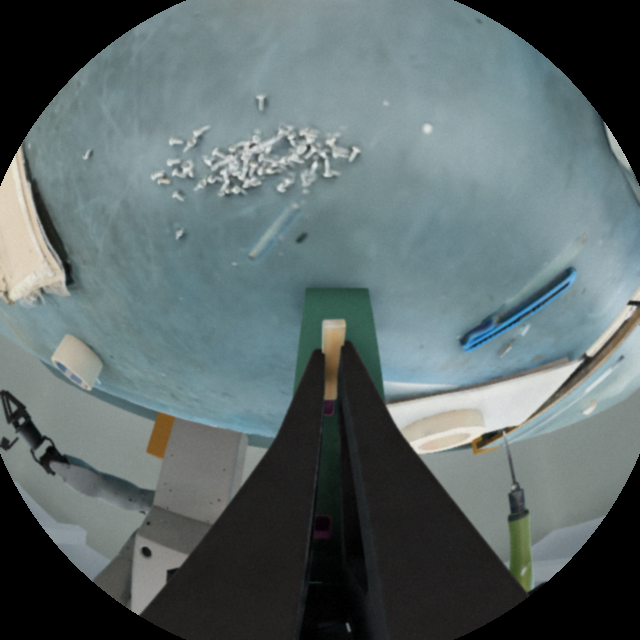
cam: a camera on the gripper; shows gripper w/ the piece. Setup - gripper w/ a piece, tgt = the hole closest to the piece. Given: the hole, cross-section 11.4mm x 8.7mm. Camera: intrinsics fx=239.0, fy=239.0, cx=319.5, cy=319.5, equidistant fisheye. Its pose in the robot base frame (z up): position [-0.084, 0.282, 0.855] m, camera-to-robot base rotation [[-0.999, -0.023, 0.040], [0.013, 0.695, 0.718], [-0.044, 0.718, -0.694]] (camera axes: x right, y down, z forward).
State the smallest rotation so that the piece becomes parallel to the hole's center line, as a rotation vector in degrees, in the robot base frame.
[2, 0, 1]
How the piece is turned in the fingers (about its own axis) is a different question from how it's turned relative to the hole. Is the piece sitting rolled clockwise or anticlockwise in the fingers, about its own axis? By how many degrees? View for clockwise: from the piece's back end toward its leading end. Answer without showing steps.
4.4 deg anticlockwise
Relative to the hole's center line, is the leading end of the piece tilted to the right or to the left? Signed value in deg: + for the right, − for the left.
-1.2
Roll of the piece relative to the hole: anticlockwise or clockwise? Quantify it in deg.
5.2 deg anticlockwise
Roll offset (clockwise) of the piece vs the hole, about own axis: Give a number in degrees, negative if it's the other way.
-5.2
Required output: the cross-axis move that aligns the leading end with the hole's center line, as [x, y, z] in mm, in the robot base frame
[4.2, 0.1, -0.3]
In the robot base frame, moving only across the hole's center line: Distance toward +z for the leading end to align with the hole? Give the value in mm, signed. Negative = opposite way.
0
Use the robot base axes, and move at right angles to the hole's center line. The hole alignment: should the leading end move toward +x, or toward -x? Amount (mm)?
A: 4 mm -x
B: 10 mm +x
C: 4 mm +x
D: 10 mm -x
C
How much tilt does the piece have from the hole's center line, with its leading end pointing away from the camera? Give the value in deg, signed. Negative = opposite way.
2.0
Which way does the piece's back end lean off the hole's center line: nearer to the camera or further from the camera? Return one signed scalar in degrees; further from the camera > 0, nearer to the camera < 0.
-2.0
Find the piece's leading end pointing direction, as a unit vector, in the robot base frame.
[0.01, 1.00, -0.03]
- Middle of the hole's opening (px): (319, 404)
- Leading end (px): (329, 397)
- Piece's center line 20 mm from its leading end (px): (331, 372)
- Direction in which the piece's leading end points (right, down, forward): [0.00, 0.67, 0.74]
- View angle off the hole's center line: 23.8 deg
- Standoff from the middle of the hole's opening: 9 mm
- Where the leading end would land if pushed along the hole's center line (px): (329, 405)
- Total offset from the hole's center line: 4 mm
